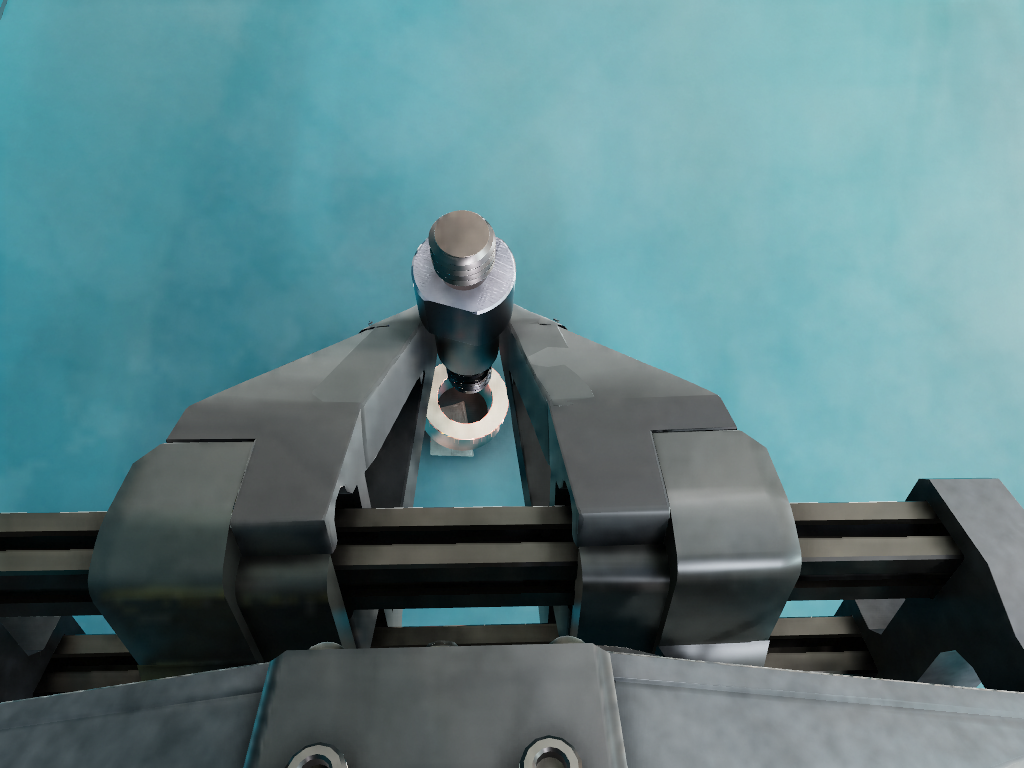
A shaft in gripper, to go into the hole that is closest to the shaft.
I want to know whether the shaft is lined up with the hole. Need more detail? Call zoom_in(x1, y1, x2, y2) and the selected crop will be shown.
zoom_in(370, 300, 540, 470)
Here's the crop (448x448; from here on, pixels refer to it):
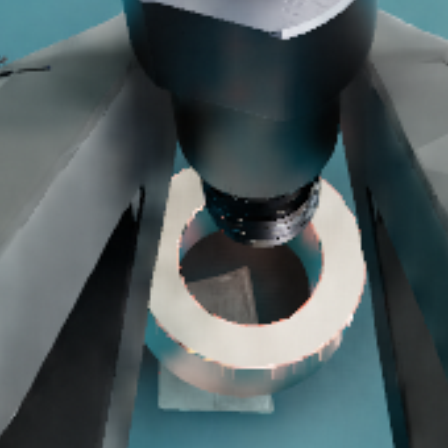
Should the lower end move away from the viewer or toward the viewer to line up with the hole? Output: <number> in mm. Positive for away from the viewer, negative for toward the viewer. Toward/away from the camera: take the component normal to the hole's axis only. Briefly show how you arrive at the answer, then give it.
Lower end at (263, 199), hole at (250, 257)
Gap along the axis ≈ 11.1 mm
Pushed straight in, it lands at (252, 241)
Its miss has a component of 16.2 px away from the viewer
Scale that way ≈ 8.6 px/mm
Offset = 16.2 / 8.6 = 1.9 mm
So: -1.9
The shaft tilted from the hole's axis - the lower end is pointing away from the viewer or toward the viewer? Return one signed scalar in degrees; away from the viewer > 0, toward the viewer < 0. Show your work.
Lower end at (263, 199)
30 mm back along its center line: (256, 71)
If it were straight, that would be at (299, 59)
The difference has a component of 20.7 px toward the viewer
At about 10.24 px/mm, that's 20.7 / 10.24 = 2.0 mm
Its upper end leans asin(2.0 / 30) = 4° that way, so its lower end points away from the viewer
So: 4
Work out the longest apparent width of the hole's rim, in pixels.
143 px
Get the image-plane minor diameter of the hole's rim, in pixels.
131 px
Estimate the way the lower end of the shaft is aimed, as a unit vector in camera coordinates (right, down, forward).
[-0.04, 0.35, 0.93]
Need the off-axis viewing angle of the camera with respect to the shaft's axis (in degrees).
22°
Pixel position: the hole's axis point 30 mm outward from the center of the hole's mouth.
(282, 135)
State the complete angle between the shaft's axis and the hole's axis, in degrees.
7°
